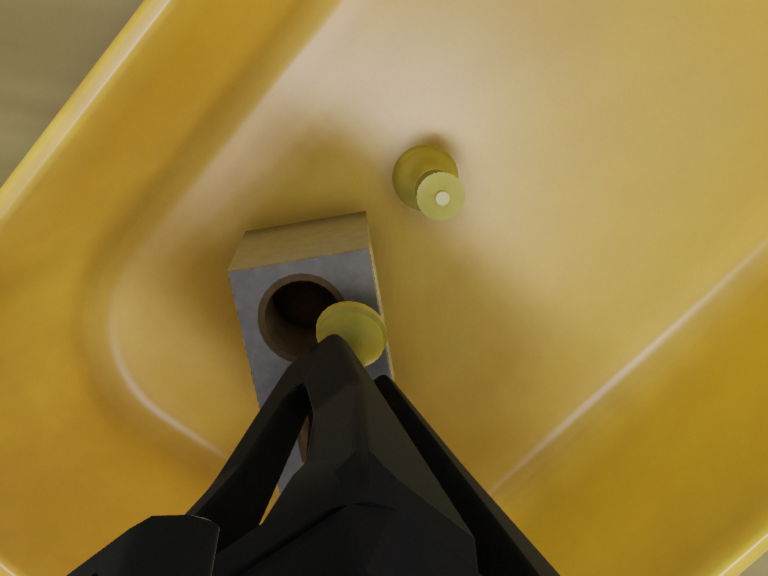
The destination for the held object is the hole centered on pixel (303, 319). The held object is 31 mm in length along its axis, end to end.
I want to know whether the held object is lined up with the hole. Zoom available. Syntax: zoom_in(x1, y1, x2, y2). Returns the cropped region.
zoom_in(180, 190, 470, 480)
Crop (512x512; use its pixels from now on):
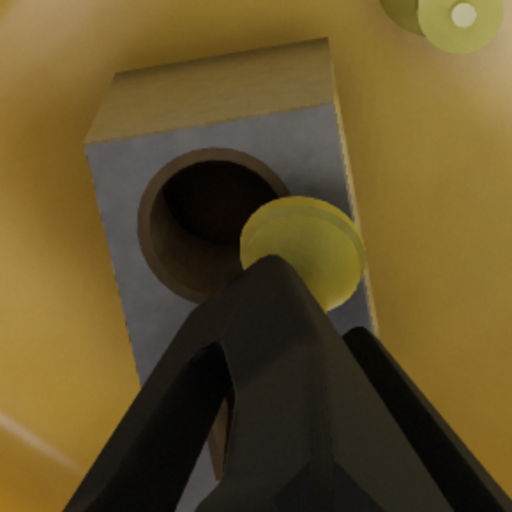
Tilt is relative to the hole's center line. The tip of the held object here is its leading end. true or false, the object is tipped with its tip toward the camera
true
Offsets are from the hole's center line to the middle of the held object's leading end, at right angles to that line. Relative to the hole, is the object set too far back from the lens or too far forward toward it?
Too far forward toward the lens, 1.1 mm.
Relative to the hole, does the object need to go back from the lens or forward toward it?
Back from the lens, 1.1 mm.
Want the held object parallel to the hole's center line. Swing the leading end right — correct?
No
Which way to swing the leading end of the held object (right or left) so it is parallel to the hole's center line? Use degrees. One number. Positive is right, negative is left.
-4
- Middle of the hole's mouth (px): (218, 228)
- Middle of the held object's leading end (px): (303, 247)
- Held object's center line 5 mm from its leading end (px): (299, 273)
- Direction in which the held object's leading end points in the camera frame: [0.06, -0.61, 0.79]
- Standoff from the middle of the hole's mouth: 7.6 mm
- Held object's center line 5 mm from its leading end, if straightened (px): (303, 262)
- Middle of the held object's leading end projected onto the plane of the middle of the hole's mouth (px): (303, 226)
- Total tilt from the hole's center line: 20°
